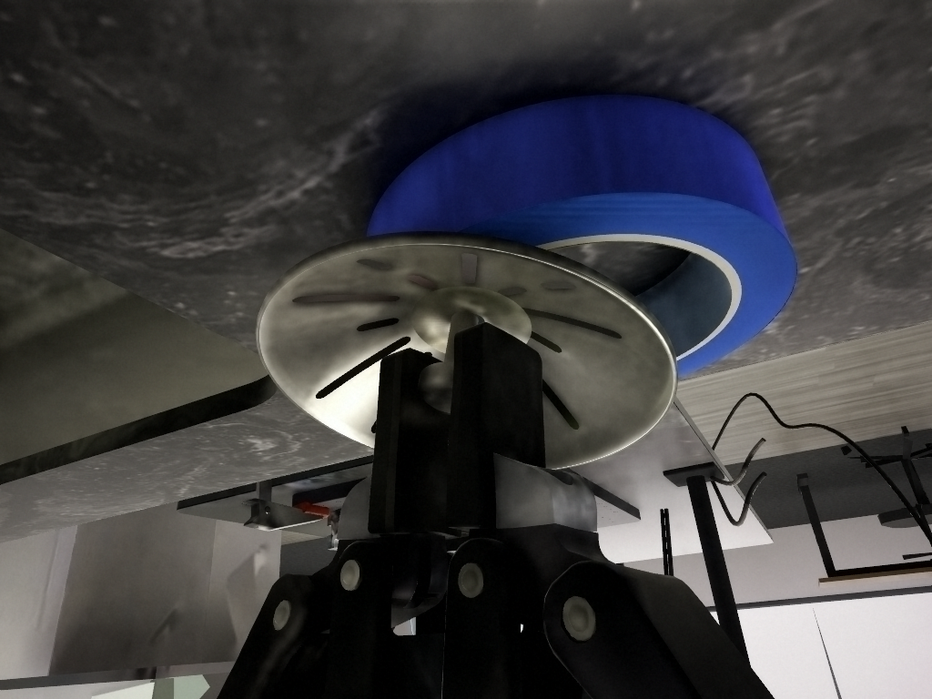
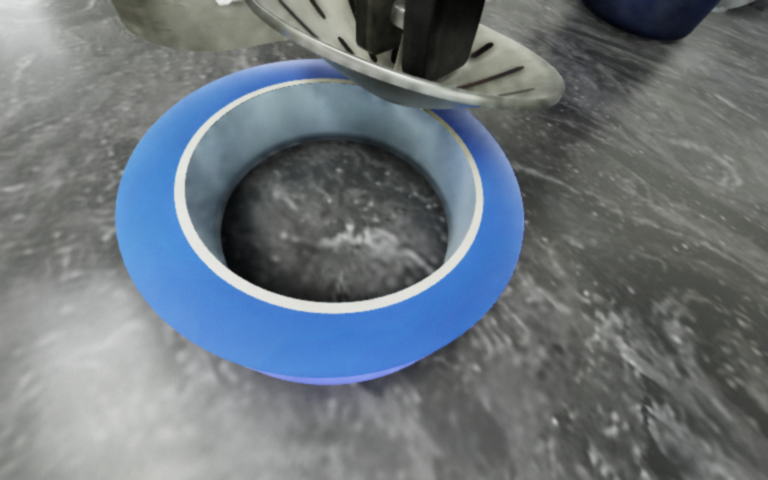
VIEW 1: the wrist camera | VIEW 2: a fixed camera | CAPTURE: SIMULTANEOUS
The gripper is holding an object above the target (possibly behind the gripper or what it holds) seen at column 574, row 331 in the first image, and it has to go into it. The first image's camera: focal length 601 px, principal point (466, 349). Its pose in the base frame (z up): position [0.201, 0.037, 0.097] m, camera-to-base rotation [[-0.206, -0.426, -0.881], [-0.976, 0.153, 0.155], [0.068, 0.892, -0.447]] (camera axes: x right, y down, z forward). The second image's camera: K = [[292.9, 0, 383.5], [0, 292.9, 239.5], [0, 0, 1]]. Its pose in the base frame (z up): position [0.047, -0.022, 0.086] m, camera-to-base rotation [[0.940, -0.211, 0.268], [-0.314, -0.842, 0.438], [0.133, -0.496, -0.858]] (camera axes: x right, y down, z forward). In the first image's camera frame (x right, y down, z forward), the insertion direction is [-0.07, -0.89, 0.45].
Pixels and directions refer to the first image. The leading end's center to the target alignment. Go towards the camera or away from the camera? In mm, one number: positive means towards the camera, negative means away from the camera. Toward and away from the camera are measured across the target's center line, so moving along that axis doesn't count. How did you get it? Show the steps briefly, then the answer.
The first image: leading end at (472, 319), target at (574, 331)
The second image: leading end at (398, 91), target at (340, 167)
Let g be the gap along the axis, d the offset away from the first image's camera, and s the offset to the right in the first image
s ≈ -23.7 mm
In the first image it looks -6.4 mm out along the axis: 0.89 g + 0.45 d + 0.04 s = -6.4
In the second image it looks 17.6 mm across the axis (right is positive): -0.98 d + 0.2 s = 17.6
Solving: g = 5.4 mm, d = -22.8 mm
Answer: -22.8

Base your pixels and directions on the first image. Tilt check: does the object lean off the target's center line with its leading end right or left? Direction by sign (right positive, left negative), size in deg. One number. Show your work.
Leading end at (472, 319)
10 mm back along its center line: (466, 356)
If it were straight, that would be at (475, 360)
The difference has a component of 8.0 px left
At about 4.62 px/mm, that's 8.0 / 4.62 = 1.7 mm
Its tail end leans asin(1.7 / 10) = 10° that way, so its leading end points right
Answer: 10

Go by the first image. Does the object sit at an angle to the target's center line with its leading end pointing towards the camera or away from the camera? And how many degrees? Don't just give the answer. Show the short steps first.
Leading end at (472, 319)
10 mm back along its center line: (466, 356)
If it were straight, that would be at (475, 360)
The difference has a component of 3.3 px towards the camera
At about 2.06 px/mm, that's 3.3 / 2.06 = 1.6 mm
Its tail end leans asin(1.6 / 10) = 9° that way, so its leading end points away from the camera
Answer: 9° away

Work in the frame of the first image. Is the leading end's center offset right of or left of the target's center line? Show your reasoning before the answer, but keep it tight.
Leading end at (472, 319), target at (574, 331)
Gap along the axis ≈ 5.4 mm
Pushed straight in, it lands at (470, 299)
Its miss has a component of 98.2 px left
Scale that way ≈ 4.15 px/mm
Offset = 98.2 / 4.15 = 23.7 mm
Answer: left
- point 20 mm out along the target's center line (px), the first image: (586, 404)
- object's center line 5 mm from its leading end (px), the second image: (402, 74)
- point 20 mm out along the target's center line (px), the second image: (341, 101)
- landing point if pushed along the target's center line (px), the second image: (395, 107)

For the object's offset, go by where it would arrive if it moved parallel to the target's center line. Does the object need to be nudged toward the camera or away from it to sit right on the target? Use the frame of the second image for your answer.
Toward it

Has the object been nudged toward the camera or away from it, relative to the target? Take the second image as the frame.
Away from it
